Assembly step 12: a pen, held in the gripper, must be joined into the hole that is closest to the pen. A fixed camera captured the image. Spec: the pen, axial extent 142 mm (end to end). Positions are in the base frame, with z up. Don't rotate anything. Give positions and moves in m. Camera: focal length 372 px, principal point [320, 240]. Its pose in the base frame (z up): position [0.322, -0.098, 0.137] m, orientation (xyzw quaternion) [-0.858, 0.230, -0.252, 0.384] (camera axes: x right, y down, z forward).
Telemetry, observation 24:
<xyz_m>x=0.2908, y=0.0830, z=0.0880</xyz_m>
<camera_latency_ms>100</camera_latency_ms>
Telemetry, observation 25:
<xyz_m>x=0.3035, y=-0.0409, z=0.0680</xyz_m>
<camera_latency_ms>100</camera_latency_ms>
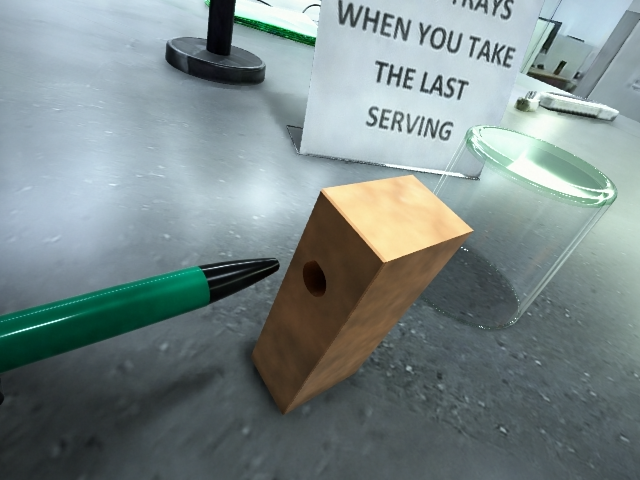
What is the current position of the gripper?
x=0.3035, y=-0.0409, z=0.0680
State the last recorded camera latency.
100 ms
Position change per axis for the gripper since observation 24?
x=0.0127, y=-0.1239, z=-0.0200
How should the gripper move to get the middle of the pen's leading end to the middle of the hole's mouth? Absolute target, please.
x=0.3131, y=-0.0474, z=0.0649
